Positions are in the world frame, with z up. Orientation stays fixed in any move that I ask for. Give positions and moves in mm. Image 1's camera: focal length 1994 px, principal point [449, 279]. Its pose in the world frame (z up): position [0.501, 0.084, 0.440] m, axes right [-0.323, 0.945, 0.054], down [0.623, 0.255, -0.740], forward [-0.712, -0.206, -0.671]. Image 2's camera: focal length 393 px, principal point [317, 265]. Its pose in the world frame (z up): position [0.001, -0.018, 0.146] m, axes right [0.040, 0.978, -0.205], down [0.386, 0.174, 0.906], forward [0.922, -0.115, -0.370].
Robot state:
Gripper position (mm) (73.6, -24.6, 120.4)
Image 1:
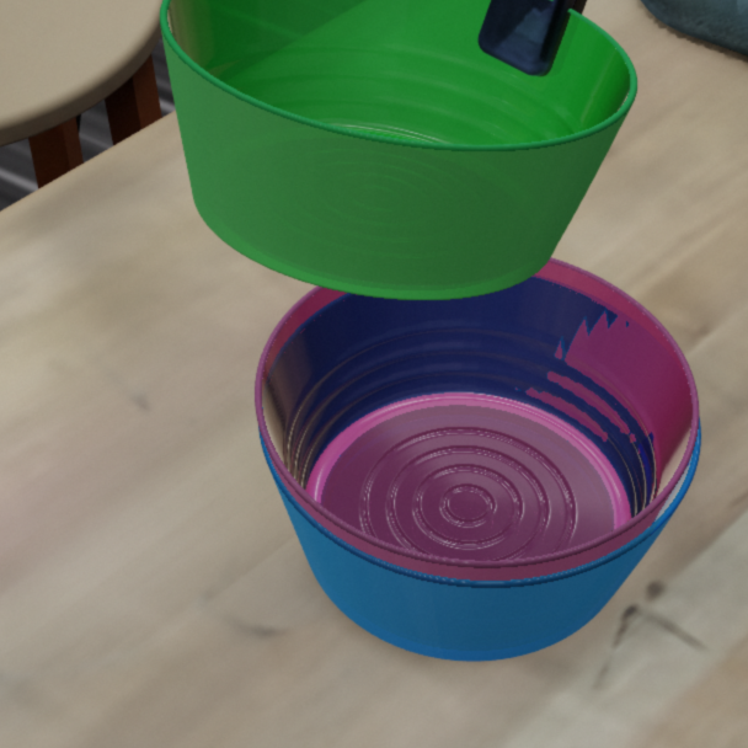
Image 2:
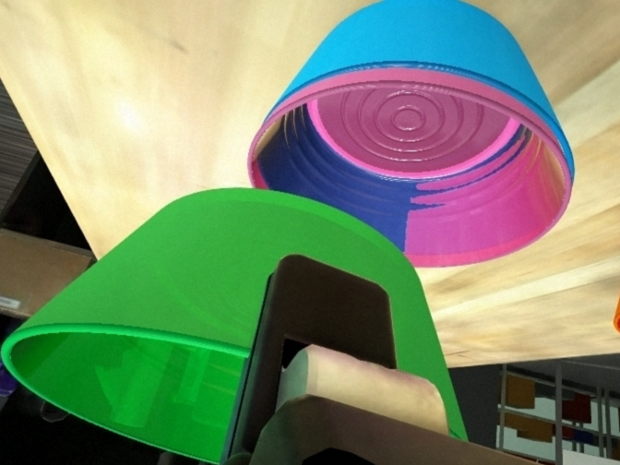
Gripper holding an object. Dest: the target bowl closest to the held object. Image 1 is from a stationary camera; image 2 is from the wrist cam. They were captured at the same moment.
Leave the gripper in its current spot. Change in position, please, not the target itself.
(0.0, 0.0, 0.0)
